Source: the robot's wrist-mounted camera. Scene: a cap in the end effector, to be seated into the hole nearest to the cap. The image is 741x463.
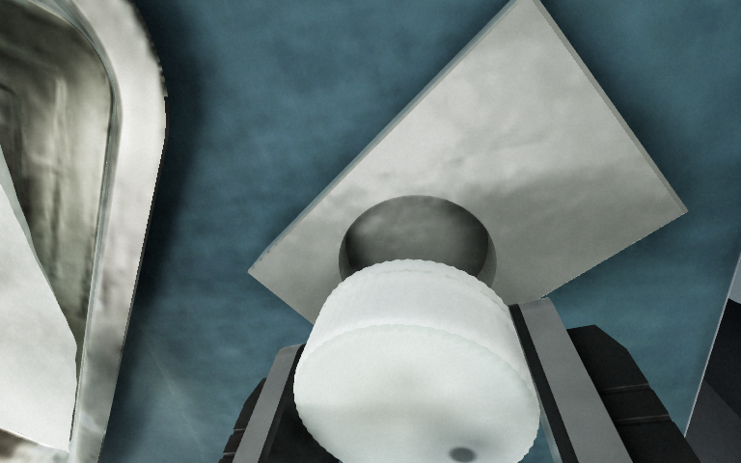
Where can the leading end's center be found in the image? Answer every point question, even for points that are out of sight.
(413, 341)
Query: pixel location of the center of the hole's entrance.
(415, 268)
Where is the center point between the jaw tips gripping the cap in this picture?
(416, 375)
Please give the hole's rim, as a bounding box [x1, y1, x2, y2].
[338, 195, 496, 328]
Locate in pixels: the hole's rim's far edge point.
(415, 328)
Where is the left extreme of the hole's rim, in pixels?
(338, 268)
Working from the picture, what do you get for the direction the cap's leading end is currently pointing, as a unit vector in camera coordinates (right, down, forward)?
[0.16, -0.44, 0.88]
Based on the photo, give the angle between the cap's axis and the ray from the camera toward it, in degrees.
44°
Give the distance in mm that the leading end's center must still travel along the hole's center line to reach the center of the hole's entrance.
23.3 mm
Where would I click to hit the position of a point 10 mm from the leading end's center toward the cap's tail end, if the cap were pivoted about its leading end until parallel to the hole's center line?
(414, 381)
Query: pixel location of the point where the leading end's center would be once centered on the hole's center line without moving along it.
(415, 329)
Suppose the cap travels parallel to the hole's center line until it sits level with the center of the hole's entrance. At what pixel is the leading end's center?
(413, 278)
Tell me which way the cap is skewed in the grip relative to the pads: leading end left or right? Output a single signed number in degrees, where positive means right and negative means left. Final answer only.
1
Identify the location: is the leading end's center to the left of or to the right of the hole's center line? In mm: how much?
left, 0.4 mm
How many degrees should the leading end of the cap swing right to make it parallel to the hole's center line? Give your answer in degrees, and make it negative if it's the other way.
-3
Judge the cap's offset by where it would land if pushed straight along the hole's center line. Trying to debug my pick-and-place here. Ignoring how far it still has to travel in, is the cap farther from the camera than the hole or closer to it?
Farther
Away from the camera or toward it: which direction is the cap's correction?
Toward the camera.
